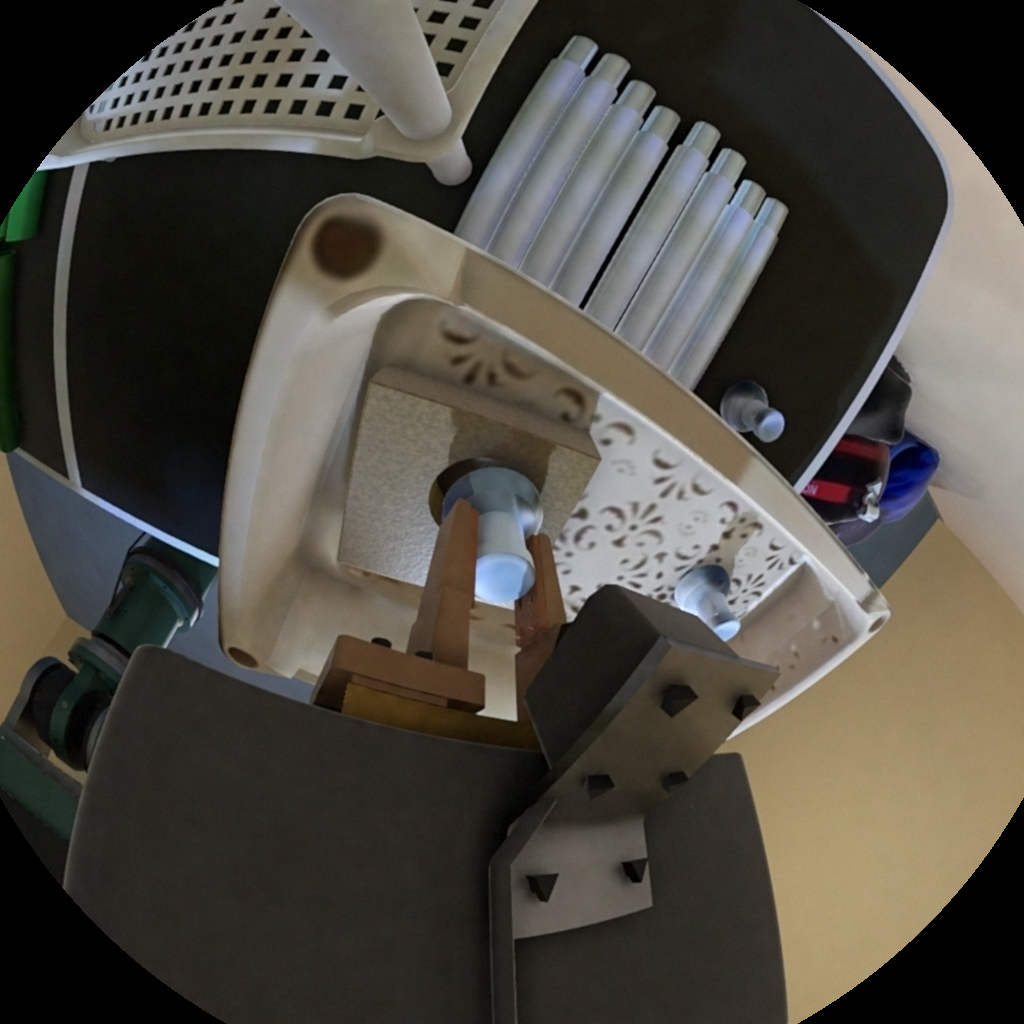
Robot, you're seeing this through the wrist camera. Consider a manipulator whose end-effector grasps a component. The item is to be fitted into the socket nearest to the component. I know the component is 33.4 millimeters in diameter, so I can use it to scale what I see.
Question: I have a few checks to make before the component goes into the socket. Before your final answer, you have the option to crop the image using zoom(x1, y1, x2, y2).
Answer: zoom(380, 390, 600, 610)
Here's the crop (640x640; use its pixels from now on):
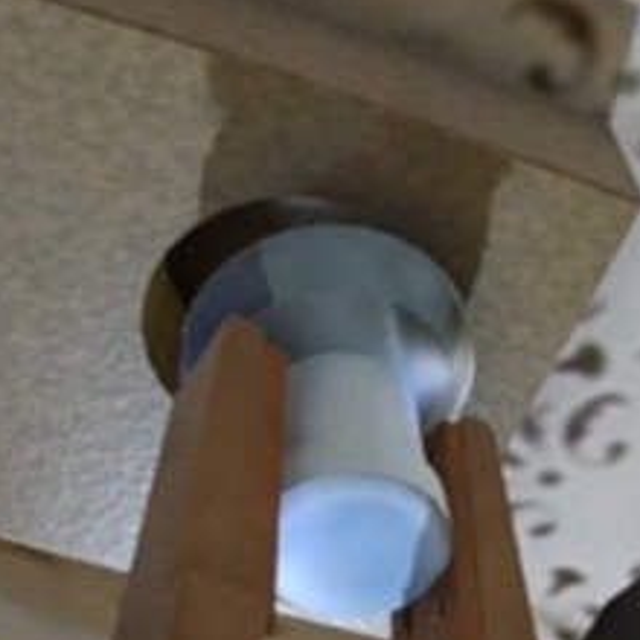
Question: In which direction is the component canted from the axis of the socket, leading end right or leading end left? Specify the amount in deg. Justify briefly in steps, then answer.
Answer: Leading end at (326, 352)
30 mm back along its center line: (347, 528)
If it were straight, that would be at (321, 530)
The difference has a component of 25.7 px right
At about 10.39 px/mm, that's 25.7 / 10.39 = 2.5 mm
Its back end leans asin(2.5 / 30) = 5° that way, so its leading end points left
So: left, 5 deg
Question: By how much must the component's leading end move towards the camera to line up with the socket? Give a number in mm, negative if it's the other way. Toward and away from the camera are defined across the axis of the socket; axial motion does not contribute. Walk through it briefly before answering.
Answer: Leading end at (326, 352), socket at (292, 333)
Gap along the axis ≈ 7.2 mm
Pushed straight in, it lands at (327, 318)
Its miss has a component of 17.2 px towards the camera
Scale that way ≈ 6.83 px/mm
Offset = 17.2 / 6.83 = 2.5 mm
So: -2.5
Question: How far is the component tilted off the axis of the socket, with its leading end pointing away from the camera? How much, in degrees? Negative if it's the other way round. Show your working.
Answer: If it were straight, the component would be seen about 35° from end-on
It's seen about 35° from end-on
Its back end leans 35 - 35 = 0°
So: 0
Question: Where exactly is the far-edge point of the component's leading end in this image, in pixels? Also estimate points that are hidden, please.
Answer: (320, 463)
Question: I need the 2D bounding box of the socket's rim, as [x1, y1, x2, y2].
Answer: [141, 196, 446, 452]
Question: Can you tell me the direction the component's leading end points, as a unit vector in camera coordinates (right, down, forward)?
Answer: [-0.11, -0.57, 0.82]
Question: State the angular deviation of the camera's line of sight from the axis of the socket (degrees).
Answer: 34 deg
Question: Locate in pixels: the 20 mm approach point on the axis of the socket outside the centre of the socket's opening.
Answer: (285, 436)
